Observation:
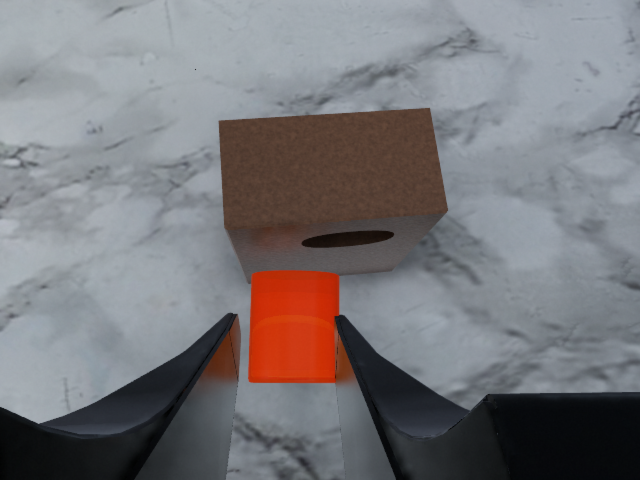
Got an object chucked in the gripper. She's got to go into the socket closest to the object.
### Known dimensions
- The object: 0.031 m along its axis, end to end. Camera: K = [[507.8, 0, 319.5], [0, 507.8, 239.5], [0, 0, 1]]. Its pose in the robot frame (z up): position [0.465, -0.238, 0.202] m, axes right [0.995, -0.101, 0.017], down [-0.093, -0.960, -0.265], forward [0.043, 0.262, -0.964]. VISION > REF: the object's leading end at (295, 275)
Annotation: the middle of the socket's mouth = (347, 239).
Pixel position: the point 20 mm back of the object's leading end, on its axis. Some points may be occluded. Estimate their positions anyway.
(294, 343)
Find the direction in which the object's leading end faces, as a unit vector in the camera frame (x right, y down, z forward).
[0.01, -0.96, 0.27]
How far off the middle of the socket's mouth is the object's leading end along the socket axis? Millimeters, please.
8.5 mm
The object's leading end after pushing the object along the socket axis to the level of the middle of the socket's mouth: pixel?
(293, 247)
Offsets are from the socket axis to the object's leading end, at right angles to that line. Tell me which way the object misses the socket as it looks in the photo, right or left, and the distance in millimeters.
Left, 16.6 millimeters
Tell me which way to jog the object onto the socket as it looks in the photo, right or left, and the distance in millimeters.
Right, 16.6 millimeters
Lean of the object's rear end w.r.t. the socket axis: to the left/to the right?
left
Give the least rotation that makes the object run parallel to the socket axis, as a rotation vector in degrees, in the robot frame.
[0, 0, 6]
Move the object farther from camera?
No
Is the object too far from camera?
Yes
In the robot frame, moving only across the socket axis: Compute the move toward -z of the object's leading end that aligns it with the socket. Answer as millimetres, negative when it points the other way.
-3.8
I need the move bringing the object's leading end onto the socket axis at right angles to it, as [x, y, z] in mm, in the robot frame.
[16.4, 0.0, 3.8]
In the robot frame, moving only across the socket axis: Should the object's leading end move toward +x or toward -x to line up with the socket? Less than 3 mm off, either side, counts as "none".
+x
